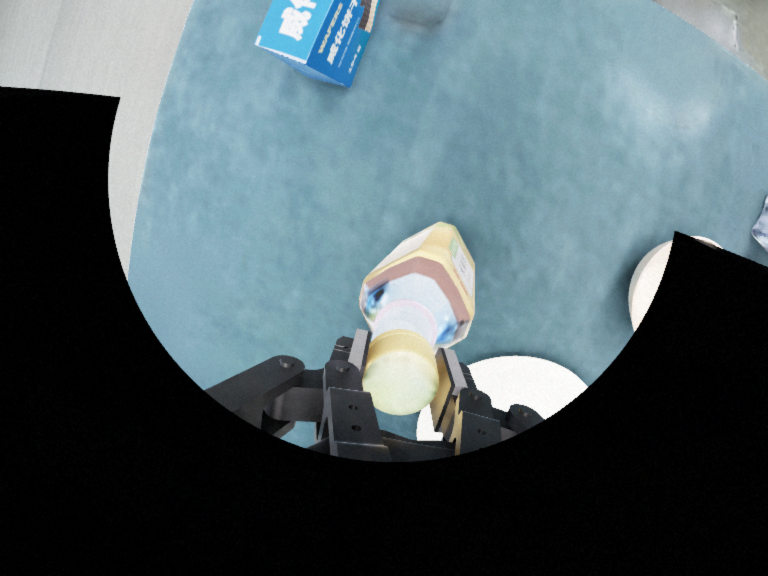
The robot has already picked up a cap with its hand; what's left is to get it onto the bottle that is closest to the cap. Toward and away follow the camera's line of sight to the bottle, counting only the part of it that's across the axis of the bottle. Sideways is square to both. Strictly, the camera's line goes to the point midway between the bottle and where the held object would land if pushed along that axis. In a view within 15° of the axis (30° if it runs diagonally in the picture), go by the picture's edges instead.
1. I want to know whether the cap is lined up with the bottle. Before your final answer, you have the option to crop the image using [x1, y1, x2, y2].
[350, 290, 470, 410]
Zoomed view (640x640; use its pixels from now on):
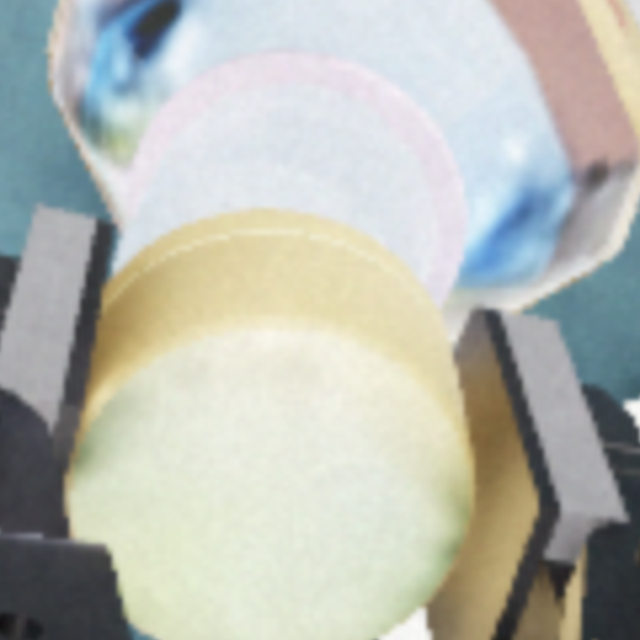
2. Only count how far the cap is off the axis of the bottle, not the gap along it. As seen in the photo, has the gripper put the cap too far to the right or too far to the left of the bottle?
It has put it too far to the right.
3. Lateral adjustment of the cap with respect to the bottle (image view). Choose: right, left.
Left
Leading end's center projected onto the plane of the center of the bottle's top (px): x=290, y=319
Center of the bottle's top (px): x=256, y=300
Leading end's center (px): x=263, y=380
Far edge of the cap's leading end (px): x=195, y=529
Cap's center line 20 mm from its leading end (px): x=268, y=499
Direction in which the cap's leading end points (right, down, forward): [0.02, -0.29, 0.96]
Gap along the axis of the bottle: 12.5 mm
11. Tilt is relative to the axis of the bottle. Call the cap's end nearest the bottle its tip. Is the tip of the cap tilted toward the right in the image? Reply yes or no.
no
